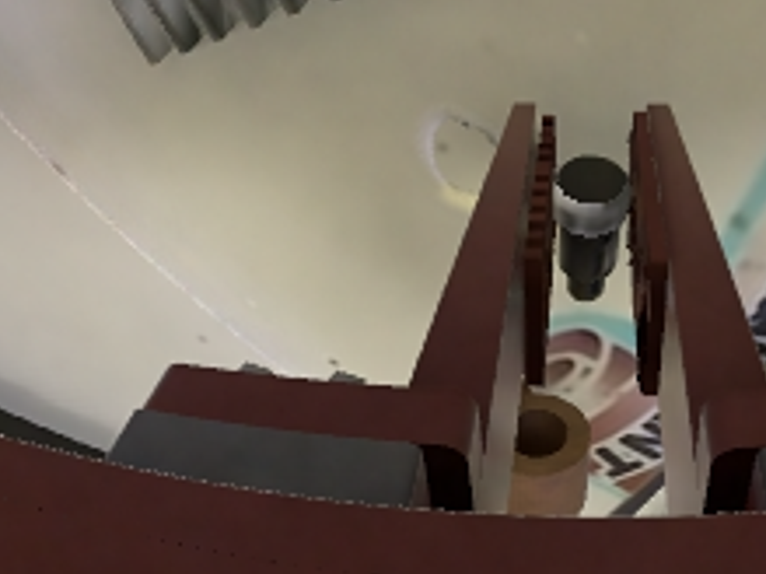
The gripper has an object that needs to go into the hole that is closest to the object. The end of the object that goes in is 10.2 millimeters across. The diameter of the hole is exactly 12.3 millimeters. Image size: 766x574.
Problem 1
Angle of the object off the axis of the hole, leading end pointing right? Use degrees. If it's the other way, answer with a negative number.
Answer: 0
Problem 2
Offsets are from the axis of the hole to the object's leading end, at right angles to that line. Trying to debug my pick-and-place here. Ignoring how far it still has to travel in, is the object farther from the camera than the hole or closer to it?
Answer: Farther
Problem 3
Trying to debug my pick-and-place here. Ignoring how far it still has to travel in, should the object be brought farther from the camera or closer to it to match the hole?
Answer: Closer
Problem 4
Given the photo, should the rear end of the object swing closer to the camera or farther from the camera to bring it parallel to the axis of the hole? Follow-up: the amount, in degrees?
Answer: farther, 10 degrees
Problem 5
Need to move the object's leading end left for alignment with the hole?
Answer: yes
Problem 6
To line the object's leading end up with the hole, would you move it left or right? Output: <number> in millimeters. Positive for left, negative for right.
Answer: 8
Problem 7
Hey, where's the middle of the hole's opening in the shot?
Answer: (537, 433)
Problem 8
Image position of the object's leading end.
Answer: (585, 287)
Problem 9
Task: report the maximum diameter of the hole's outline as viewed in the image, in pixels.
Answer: 63 px
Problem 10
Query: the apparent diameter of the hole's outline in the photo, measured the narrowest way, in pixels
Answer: 48 px
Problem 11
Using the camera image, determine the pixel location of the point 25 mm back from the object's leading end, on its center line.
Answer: (590, 191)
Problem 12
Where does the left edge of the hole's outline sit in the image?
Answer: (505, 431)
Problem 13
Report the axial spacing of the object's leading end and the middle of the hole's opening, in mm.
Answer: 34 mm
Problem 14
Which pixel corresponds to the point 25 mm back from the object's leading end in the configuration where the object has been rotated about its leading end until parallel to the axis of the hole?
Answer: (591, 173)
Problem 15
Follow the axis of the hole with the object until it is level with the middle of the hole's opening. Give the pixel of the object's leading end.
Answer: (579, 405)
